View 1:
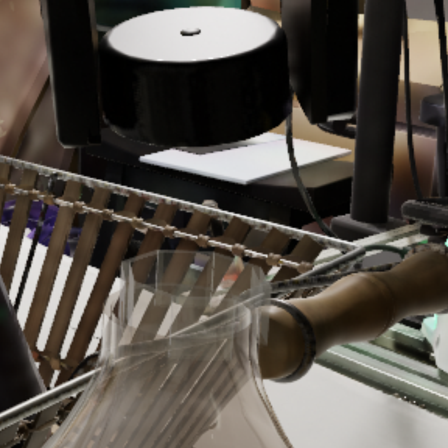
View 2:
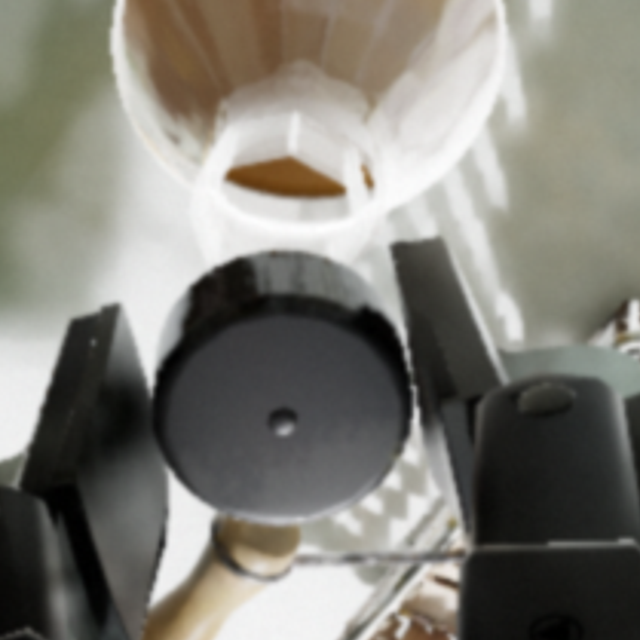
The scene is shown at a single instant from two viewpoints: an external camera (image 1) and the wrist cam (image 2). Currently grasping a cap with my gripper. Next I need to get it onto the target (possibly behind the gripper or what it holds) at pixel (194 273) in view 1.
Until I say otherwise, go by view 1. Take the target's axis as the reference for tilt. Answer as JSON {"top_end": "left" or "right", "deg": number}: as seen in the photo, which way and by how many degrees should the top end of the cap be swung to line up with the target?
{"top_end": "right", "deg": 5}

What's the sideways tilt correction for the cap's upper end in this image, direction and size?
Right, 5°

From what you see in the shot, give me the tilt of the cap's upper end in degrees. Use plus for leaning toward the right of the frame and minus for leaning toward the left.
-5°

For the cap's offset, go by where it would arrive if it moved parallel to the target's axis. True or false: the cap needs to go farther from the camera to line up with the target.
False

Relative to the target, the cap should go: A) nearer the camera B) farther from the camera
A

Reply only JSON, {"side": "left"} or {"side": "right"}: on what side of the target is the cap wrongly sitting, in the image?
{"side": "left"}

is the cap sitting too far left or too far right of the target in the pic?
too far left

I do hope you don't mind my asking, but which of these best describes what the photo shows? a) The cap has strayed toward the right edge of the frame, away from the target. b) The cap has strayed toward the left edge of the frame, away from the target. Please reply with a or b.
b

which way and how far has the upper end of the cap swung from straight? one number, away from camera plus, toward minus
-10°

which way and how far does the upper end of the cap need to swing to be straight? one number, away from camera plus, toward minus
+10°

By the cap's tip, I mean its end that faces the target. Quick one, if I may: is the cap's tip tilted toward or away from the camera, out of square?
Away
